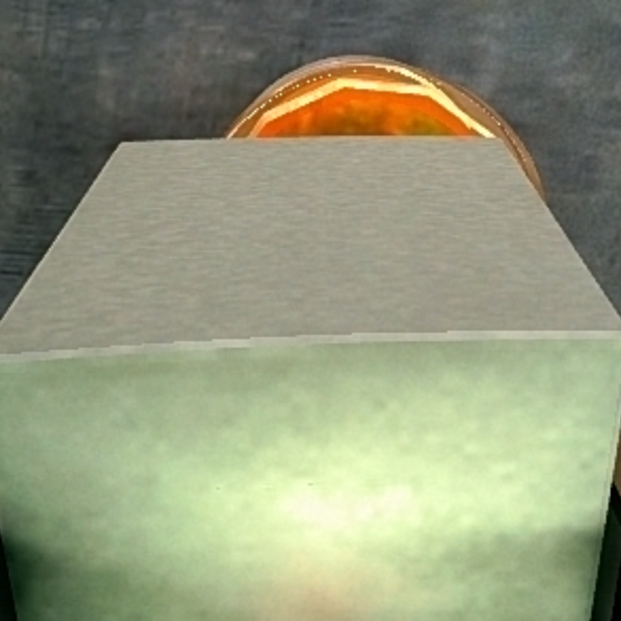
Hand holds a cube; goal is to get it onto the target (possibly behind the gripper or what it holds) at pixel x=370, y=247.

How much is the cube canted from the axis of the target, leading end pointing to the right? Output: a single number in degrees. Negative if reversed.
+1

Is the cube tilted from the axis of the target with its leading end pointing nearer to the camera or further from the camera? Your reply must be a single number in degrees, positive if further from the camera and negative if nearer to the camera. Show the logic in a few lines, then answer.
If it were straight, the cube would be seen about 20° from end-on
It's seen about 31° from end-on
Its rear end leans 31 - 20 = 11° further from the camera, so its leading end points nearer to the camera
Final answer: -11

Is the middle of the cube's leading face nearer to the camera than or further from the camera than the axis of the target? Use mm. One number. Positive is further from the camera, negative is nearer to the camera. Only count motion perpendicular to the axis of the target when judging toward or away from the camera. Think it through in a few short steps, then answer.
Leading end at [315, 302], target at [370, 247]
Gap along the axis ≈ 25.6 mm
Pushed straight on, it lands at [315, 265]
Its miss has a component of 10.9 px further from the camera
Scale that way ≈ 4.15 px/mm
Offset = 10.9 / 4.15 = 2.6 mm
Final answer: +2.6

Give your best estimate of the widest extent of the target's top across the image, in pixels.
366 px

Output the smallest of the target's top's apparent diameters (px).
350 px

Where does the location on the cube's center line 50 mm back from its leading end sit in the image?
[315, 485]

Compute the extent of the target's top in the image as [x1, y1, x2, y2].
[187, 65, 551, 416]

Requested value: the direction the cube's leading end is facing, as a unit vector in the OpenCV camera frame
[-0.04, -0.37, 0.93]

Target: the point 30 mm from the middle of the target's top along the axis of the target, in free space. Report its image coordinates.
[380, 289]

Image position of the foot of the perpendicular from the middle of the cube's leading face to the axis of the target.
[379, 282]

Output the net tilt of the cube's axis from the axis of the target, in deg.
12 degrees
